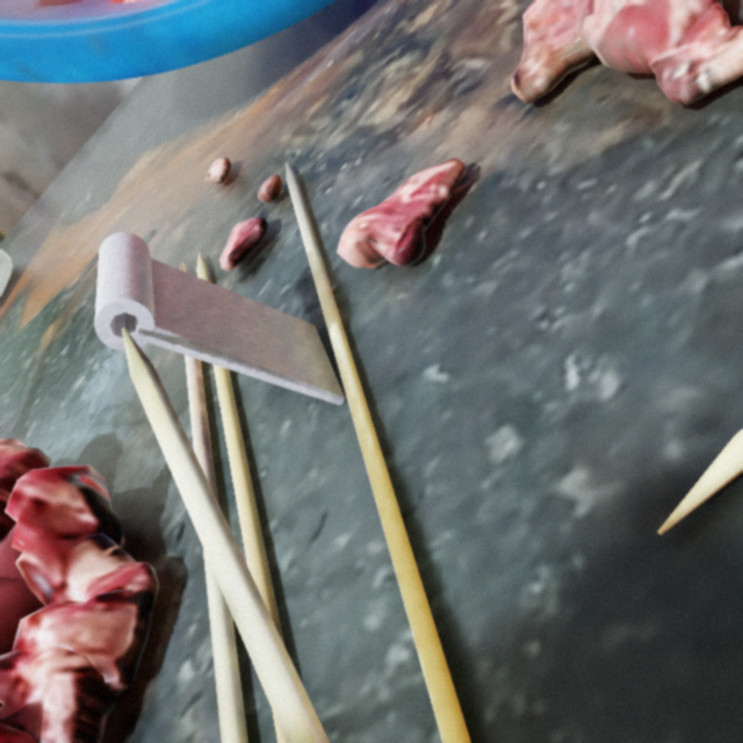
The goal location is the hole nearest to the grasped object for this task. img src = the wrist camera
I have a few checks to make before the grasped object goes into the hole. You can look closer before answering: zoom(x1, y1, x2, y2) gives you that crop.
zoom(50, 270, 200, 420)
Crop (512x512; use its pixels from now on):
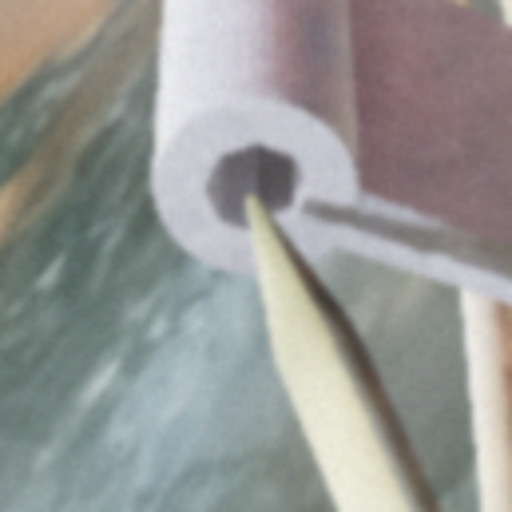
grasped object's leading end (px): [252, 199]
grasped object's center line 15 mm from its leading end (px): [317, 345]
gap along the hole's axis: 1 mm
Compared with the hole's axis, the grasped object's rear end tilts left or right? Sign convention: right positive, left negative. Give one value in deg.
13
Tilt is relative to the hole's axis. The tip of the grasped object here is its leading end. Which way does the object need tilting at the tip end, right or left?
Right
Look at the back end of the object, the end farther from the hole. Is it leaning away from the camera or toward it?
Away
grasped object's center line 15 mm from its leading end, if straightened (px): [252, 322]
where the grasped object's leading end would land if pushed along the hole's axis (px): [252, 190]
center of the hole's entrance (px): [257, 189]
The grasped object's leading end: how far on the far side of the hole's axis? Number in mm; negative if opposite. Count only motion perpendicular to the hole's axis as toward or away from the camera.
0
